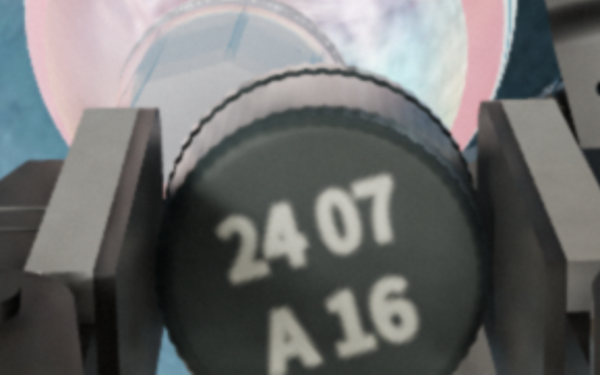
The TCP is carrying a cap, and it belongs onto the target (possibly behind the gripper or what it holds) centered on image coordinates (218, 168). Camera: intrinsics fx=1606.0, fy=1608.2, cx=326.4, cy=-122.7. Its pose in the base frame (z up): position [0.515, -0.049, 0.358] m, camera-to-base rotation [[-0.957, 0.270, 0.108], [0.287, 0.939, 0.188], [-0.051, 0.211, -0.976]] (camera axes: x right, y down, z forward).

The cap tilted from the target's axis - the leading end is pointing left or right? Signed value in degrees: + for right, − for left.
-3

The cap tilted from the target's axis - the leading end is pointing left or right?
Left

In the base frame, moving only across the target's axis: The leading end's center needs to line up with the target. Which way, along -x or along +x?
+x

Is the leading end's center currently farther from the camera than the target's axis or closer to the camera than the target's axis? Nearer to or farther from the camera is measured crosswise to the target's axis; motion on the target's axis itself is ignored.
Farther

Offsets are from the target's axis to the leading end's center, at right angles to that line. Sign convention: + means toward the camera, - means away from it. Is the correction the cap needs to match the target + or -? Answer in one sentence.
The correction is +.

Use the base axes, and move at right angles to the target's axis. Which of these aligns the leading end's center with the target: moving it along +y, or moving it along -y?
-y

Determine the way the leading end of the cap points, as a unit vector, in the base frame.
[0.11, 0.10, -0.99]

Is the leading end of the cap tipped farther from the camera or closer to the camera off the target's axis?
Farther

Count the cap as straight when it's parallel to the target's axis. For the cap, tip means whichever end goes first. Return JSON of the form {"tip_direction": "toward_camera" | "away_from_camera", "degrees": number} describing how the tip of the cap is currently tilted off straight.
{"tip_direction": "away_from_camera", "degrees": 8}

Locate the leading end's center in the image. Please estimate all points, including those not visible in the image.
(320, 215)

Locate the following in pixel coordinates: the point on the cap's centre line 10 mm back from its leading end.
(322, 247)

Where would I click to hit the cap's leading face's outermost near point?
(351, 64)

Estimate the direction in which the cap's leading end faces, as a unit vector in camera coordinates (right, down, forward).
[-0.02, -0.08, 1.00]

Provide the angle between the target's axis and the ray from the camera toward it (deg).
23

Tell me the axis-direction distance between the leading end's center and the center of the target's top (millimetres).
4.6

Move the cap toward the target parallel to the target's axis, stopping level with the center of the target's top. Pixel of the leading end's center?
(322, 197)
